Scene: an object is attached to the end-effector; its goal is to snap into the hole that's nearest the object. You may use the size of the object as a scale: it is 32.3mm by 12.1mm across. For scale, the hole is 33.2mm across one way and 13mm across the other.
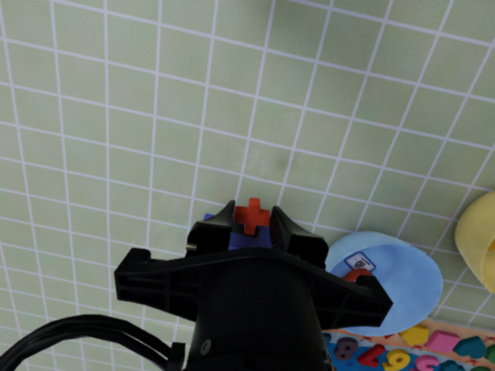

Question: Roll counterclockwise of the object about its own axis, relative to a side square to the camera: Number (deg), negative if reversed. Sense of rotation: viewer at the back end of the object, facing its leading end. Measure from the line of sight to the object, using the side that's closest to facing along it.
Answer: 6

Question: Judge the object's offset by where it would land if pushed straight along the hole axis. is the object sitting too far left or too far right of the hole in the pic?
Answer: too far right

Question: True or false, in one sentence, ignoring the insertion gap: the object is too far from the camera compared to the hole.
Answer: False, it is not too far from the camera.

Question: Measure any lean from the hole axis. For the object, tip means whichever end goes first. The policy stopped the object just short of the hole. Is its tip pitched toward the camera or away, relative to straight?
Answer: Its tip is pitched toward the camera.

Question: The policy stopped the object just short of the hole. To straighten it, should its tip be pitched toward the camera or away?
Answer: Its tip should be pitched away from the camera.

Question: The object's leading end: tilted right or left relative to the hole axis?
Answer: right

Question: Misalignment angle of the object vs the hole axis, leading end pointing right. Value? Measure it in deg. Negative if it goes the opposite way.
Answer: 5

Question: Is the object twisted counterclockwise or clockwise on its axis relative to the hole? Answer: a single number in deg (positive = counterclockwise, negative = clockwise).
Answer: 4

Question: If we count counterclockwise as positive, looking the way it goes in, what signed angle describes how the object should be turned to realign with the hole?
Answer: -4°
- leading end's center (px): [249, 230]
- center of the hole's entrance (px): [242, 229]
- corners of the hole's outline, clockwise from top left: [226, 220], [259, 228], [258, 238], [224, 230]
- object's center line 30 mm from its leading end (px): [254, 204]
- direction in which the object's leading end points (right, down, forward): [-0.15, 0.89, 0.44]
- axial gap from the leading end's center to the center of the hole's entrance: 4.7 mm
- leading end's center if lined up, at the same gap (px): [243, 226]
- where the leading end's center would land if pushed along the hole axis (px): [248, 234]
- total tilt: 10°
